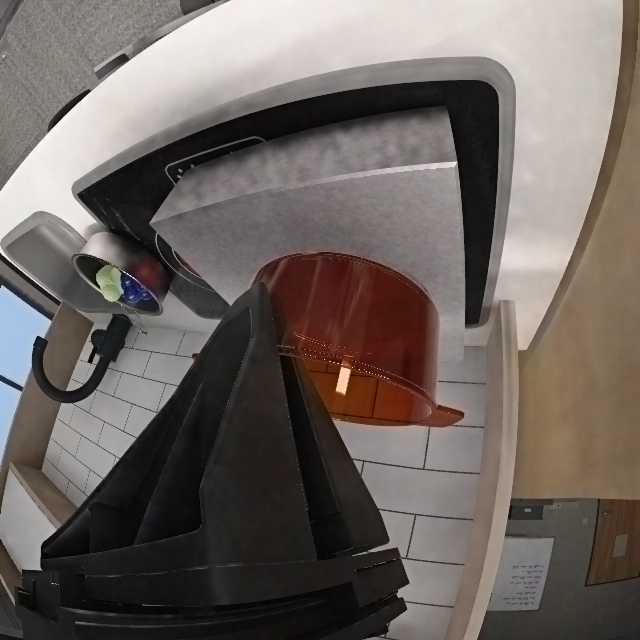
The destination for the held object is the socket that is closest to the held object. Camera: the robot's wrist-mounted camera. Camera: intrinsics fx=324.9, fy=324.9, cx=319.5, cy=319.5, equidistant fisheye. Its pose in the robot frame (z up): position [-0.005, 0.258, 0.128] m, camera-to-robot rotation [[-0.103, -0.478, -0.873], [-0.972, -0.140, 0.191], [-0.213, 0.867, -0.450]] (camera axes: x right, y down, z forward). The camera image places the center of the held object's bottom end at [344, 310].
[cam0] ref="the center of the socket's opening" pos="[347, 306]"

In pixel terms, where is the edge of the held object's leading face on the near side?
[355, 252]

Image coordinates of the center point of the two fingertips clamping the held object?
[256, 298]

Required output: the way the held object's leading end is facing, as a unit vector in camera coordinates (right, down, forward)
[0.24, -0.87, 0.44]

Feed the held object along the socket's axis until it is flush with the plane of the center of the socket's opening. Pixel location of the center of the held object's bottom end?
[349, 282]

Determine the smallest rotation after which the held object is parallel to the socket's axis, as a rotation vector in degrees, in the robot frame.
[2, 0, 0]

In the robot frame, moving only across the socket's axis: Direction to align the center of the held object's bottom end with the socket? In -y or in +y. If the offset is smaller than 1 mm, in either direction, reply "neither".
+y

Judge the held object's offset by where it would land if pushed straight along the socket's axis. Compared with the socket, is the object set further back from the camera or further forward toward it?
Further forward

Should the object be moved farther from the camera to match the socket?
Yes

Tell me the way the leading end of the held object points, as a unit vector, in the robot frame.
[0.01, -0.03, -1.00]

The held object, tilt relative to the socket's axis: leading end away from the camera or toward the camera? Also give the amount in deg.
1° toward

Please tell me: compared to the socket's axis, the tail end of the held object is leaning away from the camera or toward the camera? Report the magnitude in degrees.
1° away

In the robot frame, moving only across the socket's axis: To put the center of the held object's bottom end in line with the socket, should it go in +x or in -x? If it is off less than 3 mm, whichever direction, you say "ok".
-x

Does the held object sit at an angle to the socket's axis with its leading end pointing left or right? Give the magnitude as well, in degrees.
1° right

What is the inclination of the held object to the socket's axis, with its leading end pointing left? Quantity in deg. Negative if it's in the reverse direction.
-1

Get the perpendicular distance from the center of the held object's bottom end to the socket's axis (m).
0.0210
